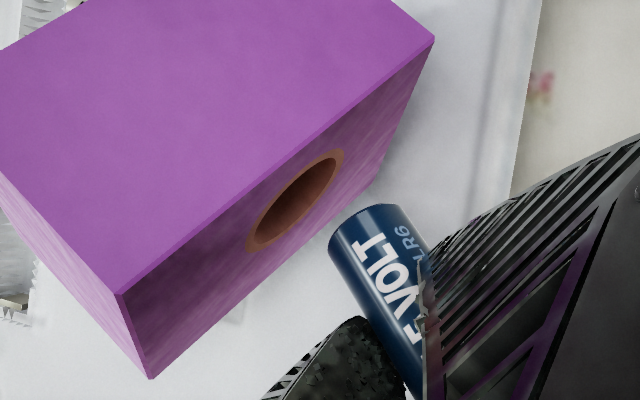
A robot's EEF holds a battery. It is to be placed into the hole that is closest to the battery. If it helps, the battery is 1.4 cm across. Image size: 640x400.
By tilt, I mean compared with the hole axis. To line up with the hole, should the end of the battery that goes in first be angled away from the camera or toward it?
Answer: toward

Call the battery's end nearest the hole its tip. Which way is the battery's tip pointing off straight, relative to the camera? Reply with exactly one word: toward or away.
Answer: away

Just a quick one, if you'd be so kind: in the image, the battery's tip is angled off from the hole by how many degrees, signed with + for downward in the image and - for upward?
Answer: -13°

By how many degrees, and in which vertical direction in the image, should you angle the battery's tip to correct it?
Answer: 13° down

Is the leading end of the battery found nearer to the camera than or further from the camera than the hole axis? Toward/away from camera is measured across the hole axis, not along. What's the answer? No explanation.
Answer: Further

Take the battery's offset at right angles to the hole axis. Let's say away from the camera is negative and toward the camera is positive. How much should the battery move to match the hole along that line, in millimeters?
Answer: +3.2 mm

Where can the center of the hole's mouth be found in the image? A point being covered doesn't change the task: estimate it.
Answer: (295, 201)

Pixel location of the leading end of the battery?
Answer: (363, 229)

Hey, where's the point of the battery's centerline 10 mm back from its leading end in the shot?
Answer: (395, 278)

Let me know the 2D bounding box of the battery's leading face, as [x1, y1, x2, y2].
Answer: [325, 199, 401, 256]

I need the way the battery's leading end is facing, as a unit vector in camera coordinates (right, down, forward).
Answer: [-0.45, -0.73, 0.51]

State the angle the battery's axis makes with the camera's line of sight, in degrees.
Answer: 63

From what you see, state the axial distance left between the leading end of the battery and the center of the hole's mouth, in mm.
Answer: 10.6

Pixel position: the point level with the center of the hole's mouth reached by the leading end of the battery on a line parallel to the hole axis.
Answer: (317, 186)

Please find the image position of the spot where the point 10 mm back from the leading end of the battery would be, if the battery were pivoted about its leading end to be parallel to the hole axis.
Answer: (409, 271)
